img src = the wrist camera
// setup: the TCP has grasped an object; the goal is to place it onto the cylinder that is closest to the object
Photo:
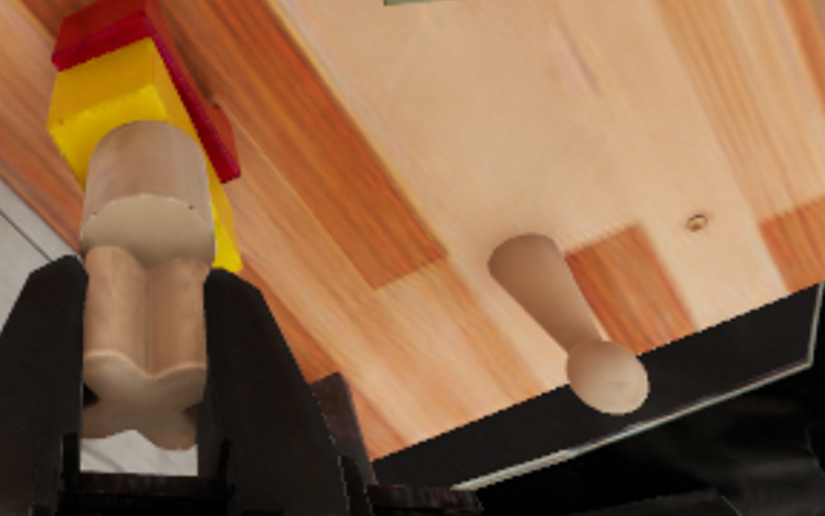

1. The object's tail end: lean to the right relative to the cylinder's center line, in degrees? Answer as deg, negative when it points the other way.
1
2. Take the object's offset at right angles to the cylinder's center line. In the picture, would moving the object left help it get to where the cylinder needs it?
No
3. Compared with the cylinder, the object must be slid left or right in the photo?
Right
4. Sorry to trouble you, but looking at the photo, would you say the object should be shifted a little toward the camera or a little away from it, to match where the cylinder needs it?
toward
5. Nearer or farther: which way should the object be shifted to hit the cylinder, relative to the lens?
Nearer
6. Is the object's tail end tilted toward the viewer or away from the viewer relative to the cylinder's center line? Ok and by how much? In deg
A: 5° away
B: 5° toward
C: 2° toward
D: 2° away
A
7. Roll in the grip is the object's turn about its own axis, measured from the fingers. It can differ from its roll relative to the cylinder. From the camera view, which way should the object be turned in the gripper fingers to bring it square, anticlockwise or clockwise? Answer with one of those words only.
anticlockwise
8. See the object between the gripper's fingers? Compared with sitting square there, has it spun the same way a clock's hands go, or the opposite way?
It has spun the same way as a clock's hands, by 8°.
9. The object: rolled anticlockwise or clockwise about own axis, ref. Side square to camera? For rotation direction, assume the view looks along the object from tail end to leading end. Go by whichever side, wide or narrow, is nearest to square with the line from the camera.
clockwise
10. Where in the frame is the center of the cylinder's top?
(147,251)
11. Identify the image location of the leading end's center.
(139,295)
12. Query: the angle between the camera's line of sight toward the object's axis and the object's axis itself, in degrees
49°
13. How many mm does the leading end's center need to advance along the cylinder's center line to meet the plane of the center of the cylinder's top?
2 mm
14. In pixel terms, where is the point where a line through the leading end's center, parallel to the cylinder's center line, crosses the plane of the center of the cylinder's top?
(139,290)
